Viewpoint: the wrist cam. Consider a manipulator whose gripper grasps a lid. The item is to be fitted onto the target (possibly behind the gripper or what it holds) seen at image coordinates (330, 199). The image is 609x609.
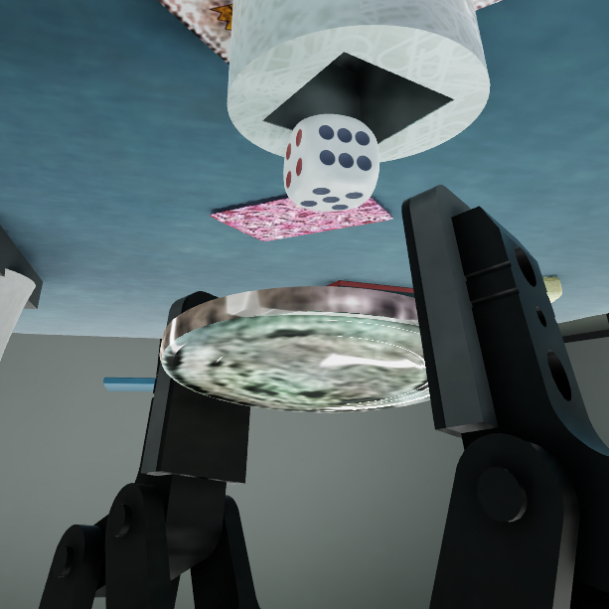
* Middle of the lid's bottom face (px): (318, 354)
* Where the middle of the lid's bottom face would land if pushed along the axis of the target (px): (314, 199)
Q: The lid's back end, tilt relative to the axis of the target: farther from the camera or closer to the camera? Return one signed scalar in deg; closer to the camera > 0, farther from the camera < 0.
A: 14
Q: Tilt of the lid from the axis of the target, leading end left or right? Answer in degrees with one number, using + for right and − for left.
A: 1
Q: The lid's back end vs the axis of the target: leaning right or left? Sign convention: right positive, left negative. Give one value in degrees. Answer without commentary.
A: -1
